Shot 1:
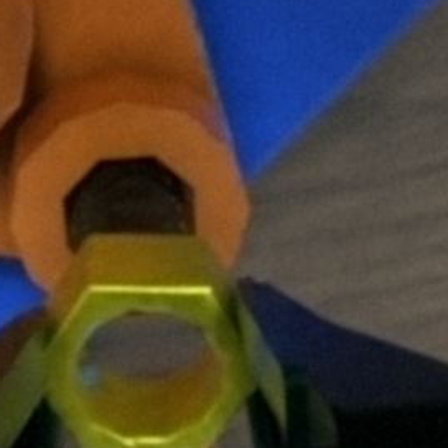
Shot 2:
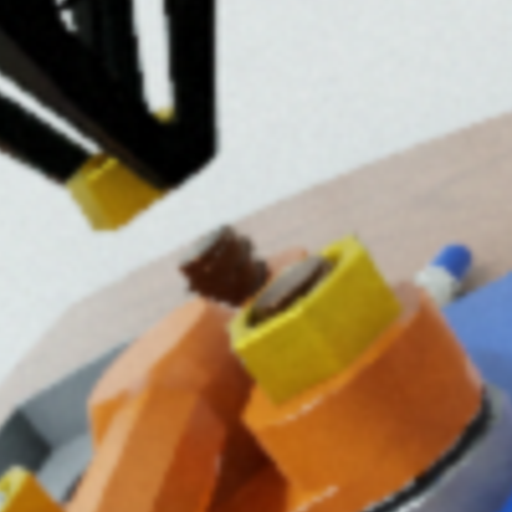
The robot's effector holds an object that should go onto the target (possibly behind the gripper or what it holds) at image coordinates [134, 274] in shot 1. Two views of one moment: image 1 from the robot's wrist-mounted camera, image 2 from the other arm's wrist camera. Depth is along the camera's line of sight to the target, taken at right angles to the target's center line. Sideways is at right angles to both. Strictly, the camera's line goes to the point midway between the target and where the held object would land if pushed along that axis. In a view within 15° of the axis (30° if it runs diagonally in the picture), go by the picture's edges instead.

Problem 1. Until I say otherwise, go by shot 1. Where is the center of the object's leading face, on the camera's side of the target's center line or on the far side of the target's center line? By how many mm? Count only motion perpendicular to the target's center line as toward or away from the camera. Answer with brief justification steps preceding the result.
Shot 1: leading end at [144, 319], target at [134, 274]
Shot 2: leading end at [153, 191], target at [203, 244]
Let g be the gap along the axis, d the offset away from shot 1's camera, and s the offset to the right in shot 1
s ≈ 0.5 mm
In shot 1 it looks 7.1 mm out along the axis: 0.49 g + 0.87 d = 7.1
In shot 2 it looks 19.5 mm out along the axis: 0.98 g + 0.08 d + 0.17 s = 19.5
Solving: g = 20.1 mm, d = -3.1 mm
So: 3.1 mm to the camera's side
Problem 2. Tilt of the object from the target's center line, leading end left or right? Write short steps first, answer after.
Leading end at [144, 319]
10 mm back along its center line: [146, 354]
If it were straight, that would be at [150, 354]
The difference has a component of 4.4 px left
At about 6.73 px/mm, that's 4.4 / 6.73 = 0.7 mm
Its rear end leans asin(0.7 / 10) = 4° that way, so its leading end points right
So: right
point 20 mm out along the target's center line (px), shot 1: [144, 337]
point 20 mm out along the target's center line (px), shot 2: [163, 183]
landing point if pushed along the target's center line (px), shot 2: [193, 252]
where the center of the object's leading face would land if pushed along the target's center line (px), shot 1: [134, 257]
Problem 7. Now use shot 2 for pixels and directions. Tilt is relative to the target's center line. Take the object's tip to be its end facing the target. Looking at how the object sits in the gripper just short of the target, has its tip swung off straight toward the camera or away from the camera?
Its tip has swung 4° away from the camera.
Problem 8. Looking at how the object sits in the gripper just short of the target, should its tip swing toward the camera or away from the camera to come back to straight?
Its tip should swing 4° toward the camera.
